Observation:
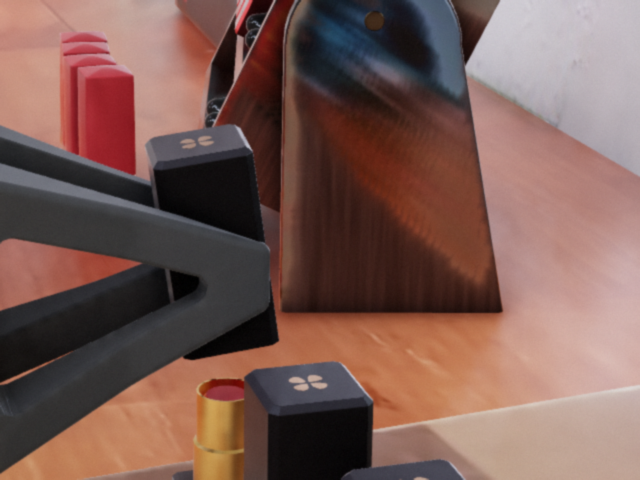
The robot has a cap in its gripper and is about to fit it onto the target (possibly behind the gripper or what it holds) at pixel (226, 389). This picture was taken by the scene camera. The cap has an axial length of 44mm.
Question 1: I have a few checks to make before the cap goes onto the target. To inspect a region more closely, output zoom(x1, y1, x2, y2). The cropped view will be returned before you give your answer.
zoom(20, 110, 390, 480)
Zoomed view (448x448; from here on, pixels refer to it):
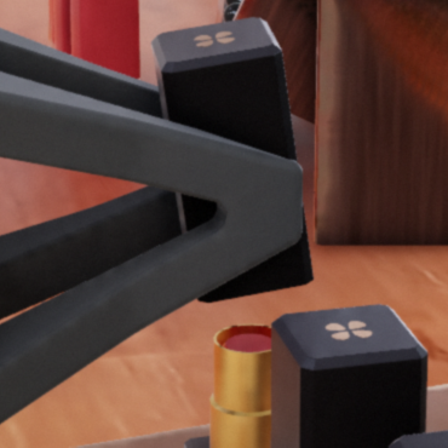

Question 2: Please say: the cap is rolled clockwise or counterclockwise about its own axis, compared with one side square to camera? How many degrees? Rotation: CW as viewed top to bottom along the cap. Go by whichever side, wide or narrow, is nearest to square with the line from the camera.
5° counterclockwise

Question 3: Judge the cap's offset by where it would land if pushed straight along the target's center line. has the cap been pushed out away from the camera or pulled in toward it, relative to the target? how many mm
pushed out away from the camera, 2.4 mm

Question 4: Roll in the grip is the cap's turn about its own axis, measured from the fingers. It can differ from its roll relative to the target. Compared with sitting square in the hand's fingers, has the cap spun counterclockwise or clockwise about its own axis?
clockwise
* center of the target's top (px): (250, 338)
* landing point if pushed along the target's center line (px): (249, 333)
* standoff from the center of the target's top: 12.0 mm
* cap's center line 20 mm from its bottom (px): (233, 167)
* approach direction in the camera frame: [-0.02, 0.95, 0.32]
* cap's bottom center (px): (249, 271)

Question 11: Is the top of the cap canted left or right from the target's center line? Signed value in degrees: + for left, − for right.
8

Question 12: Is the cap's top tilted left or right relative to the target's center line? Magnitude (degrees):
8° left
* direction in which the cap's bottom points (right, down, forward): [0.12, 0.93, 0.36]
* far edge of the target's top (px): (250, 323)

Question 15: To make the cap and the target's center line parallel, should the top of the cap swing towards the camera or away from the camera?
away

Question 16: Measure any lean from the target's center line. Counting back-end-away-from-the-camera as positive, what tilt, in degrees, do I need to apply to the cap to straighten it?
2 degrees
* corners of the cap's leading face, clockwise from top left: (185, 260), (296, 239), (315, 282), (199, 304)
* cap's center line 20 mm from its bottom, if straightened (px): (249, 165)
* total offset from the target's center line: 2.4 mm
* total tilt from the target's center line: 8°
